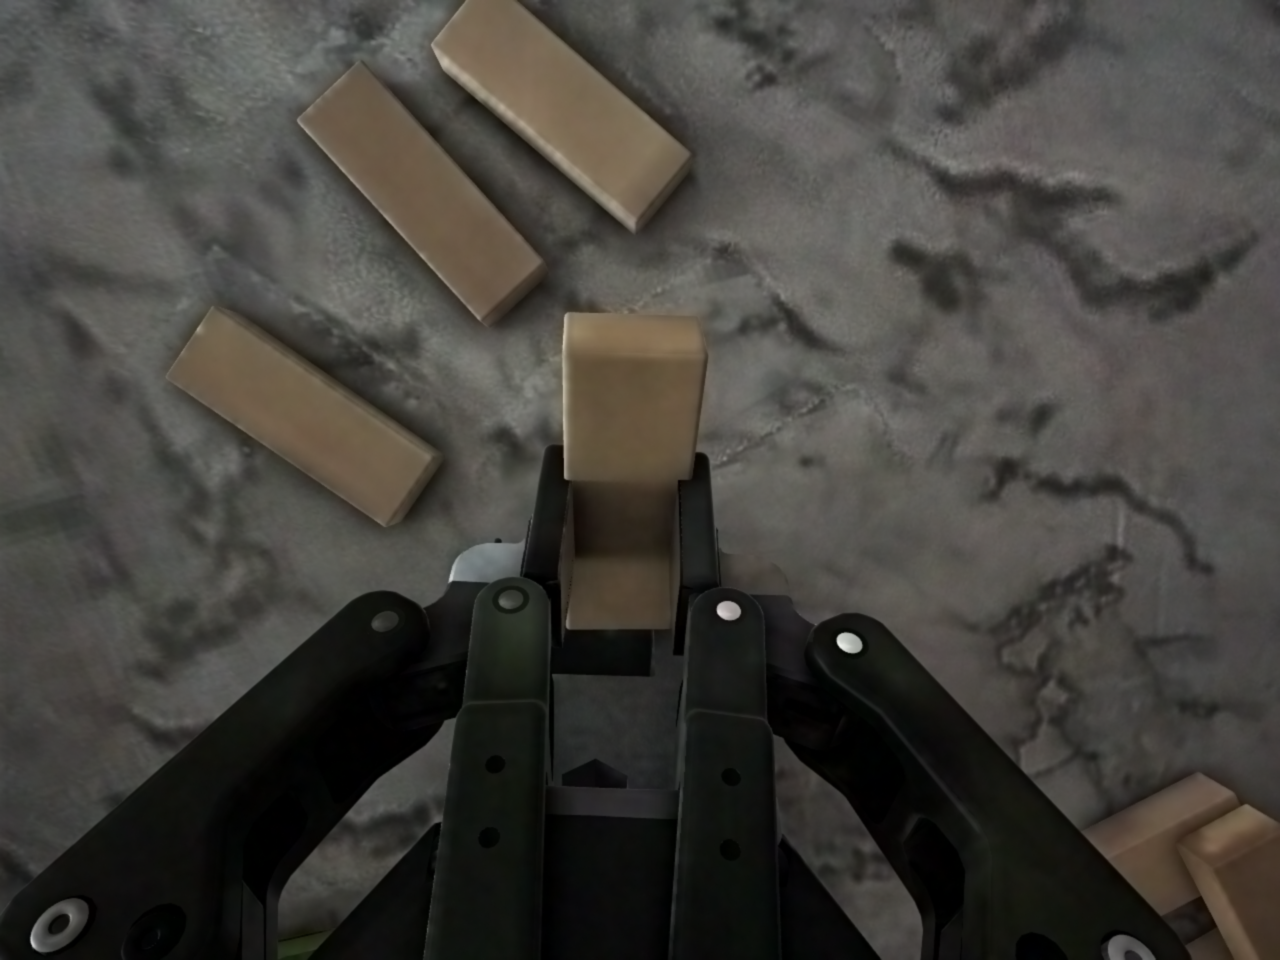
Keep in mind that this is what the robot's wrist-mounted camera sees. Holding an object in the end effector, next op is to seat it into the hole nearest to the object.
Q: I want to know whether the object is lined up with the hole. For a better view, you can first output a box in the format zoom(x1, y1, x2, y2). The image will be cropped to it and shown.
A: zoom(350, 350, 920, 920)
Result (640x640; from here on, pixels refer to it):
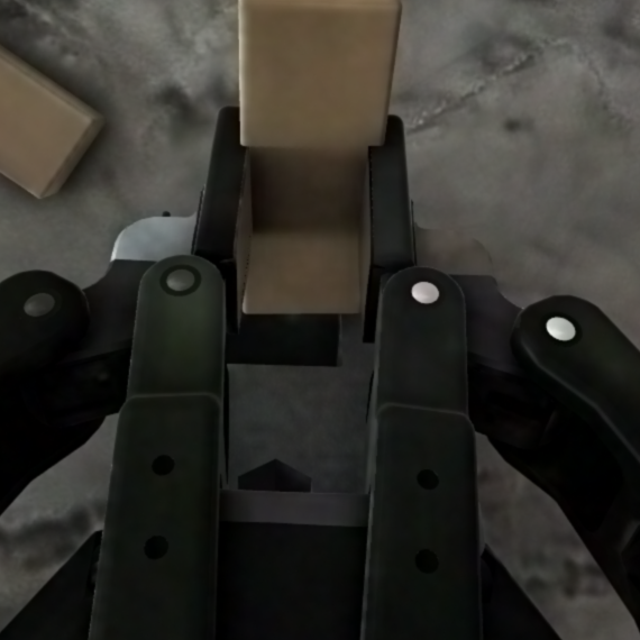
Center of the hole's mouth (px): (281, 337)
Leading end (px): (301, 288)
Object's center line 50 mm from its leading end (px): (312, 106)
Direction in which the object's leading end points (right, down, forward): [-0.06, 0.76, 0.65]
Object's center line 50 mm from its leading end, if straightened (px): (311, 90)
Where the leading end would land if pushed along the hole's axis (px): (300, 313)
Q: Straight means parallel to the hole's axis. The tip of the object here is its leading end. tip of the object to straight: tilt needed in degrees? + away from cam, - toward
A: -6°
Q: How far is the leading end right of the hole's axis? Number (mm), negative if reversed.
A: 3.9
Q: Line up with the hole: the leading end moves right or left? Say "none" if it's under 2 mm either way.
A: Left
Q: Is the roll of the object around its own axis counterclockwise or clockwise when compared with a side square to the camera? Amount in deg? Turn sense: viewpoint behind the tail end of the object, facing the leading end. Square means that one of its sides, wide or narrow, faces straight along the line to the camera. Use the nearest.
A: Counterclockwise, 4 degrees
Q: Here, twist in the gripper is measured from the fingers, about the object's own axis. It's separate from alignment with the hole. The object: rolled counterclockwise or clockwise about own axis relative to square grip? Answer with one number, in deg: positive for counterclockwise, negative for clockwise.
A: 4
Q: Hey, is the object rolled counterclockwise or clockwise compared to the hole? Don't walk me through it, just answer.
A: Counterclockwise
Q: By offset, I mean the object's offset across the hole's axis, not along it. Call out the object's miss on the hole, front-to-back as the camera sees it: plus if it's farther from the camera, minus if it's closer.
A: +7.1 mm
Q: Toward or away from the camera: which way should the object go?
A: Toward the camera
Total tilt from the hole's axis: 6 degrees
